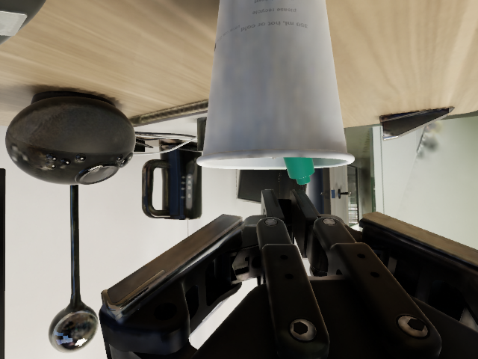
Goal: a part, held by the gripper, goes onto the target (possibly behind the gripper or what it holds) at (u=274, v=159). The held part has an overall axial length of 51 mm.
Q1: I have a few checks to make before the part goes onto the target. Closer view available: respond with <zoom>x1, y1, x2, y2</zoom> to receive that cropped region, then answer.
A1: <zoom>230, 140, 330, 240</zoom>
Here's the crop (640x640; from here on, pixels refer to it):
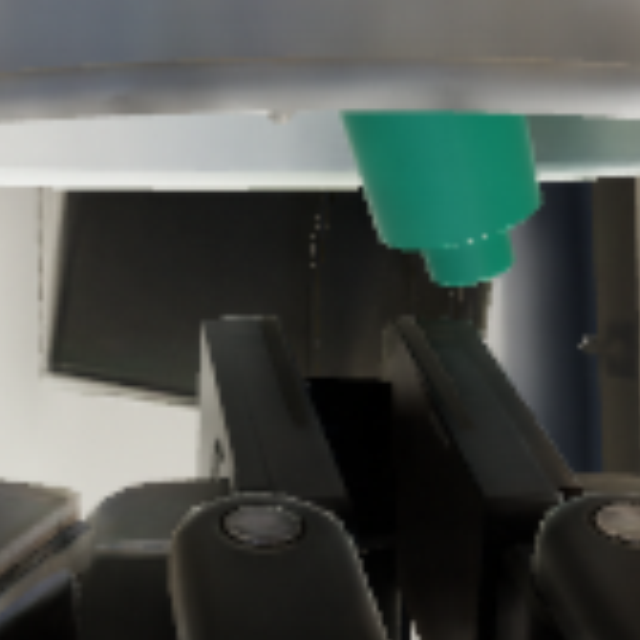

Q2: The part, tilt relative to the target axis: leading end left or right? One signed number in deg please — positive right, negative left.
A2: 1

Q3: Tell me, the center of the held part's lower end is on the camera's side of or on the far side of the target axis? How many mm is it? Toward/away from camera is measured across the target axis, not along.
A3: Unclear from this view: somewhere between 24 mm to the camera's side and 3 mm to the camera's side. I'd look again from closer, or from another side.

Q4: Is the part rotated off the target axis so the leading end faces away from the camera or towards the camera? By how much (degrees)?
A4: 0°

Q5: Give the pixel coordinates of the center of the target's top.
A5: [281, 122]

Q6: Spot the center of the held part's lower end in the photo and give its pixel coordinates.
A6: [329, 380]

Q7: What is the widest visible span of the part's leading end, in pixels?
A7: 141 px

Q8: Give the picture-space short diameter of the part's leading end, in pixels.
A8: 6 px

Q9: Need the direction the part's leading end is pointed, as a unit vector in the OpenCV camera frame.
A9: [-0.01, -1.00, 0.03]

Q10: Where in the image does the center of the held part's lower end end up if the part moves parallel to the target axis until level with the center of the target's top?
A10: [323, 112]
